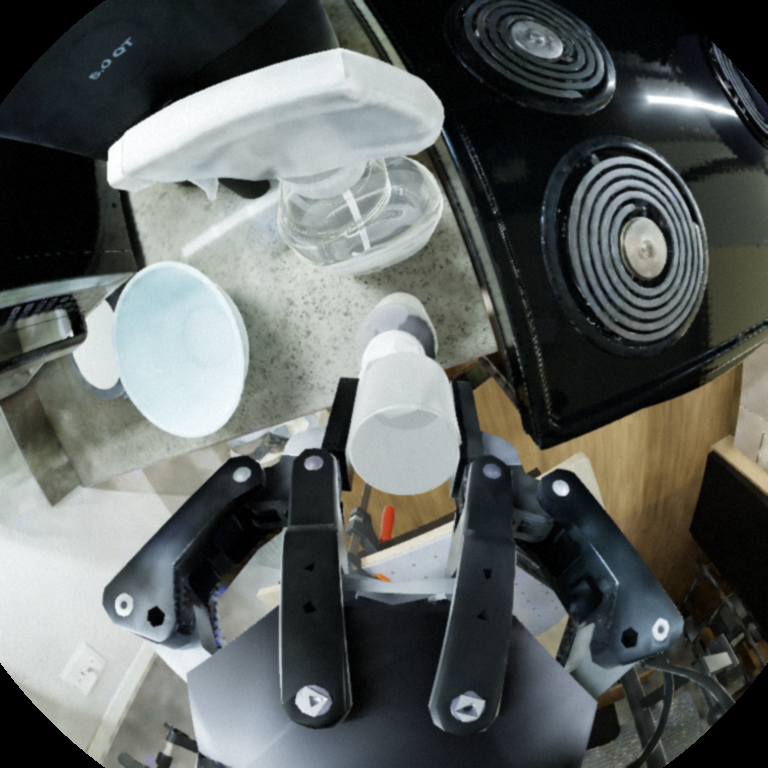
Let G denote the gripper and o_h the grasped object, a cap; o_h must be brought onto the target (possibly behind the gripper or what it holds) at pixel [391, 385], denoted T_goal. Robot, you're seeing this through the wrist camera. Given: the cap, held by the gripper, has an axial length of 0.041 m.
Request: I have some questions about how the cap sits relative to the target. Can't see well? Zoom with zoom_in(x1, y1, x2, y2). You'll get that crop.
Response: zoom_in(330, 300, 520, 490)
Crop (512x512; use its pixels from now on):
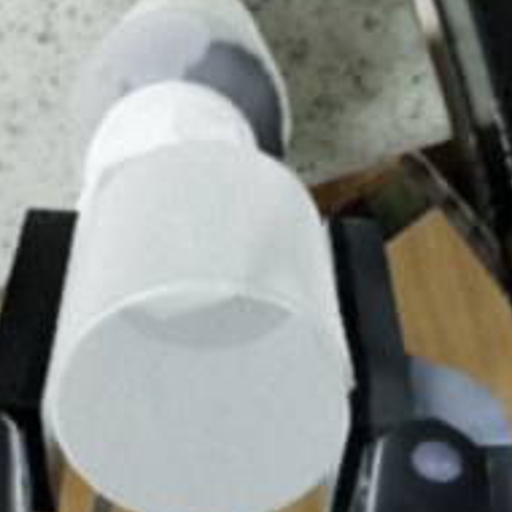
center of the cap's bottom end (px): x=204, y=253
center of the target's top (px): x=165, y=231
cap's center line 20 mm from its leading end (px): x=202, y=321
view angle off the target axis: 20°
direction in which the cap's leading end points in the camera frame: [0.07, -0.41, 0.91]
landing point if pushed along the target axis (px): x=204, y=243

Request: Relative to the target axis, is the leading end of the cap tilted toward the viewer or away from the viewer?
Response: toward

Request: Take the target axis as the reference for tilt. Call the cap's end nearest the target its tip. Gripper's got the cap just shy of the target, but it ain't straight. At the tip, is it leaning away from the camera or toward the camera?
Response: Toward

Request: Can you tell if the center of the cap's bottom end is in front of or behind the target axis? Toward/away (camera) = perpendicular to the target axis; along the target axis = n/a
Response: behind
